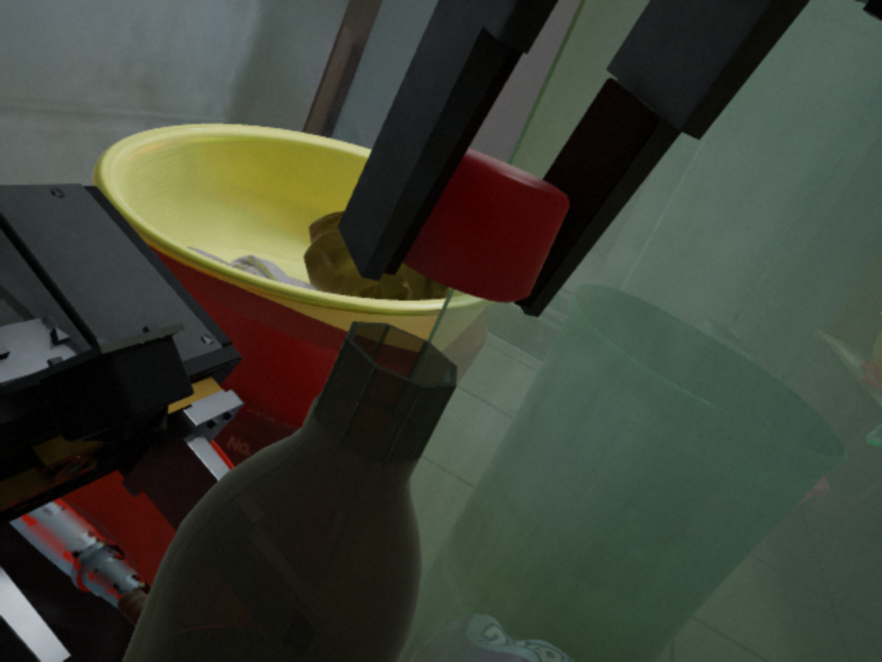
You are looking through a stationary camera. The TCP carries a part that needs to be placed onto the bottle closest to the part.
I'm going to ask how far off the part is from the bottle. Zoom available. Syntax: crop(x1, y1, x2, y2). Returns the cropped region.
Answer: crop(230, 120, 590, 480)
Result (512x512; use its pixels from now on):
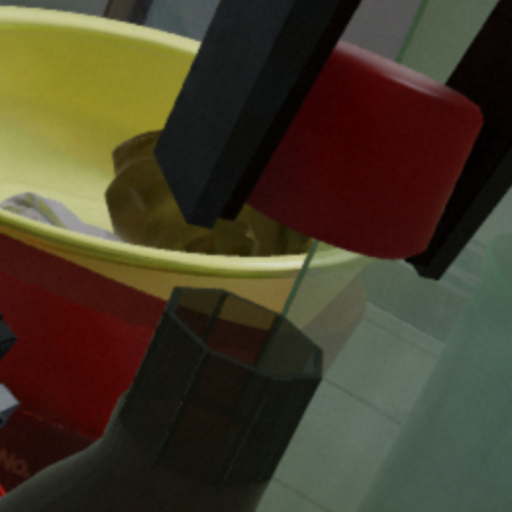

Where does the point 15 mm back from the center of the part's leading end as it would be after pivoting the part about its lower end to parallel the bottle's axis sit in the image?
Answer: [363, 120]

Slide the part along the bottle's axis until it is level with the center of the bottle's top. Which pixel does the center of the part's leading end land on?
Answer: [261, 331]

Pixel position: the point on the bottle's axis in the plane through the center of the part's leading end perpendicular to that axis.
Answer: [303, 213]

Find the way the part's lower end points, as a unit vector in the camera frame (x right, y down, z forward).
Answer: [-0.37, 0.88, 0.28]

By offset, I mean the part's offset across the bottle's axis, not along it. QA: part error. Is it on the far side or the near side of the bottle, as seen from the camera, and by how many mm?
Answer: Far side, 1.9 mm

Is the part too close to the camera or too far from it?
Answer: Too far

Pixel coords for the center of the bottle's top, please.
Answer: [247, 330]

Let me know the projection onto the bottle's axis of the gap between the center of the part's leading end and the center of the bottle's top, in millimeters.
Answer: 19.5 mm

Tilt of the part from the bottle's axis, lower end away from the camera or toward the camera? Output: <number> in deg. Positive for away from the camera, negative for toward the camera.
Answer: -4

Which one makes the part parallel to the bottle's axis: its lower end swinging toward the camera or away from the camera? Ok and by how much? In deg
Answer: away, 4°

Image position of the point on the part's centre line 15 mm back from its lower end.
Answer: [358, 116]

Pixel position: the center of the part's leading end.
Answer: [317, 216]
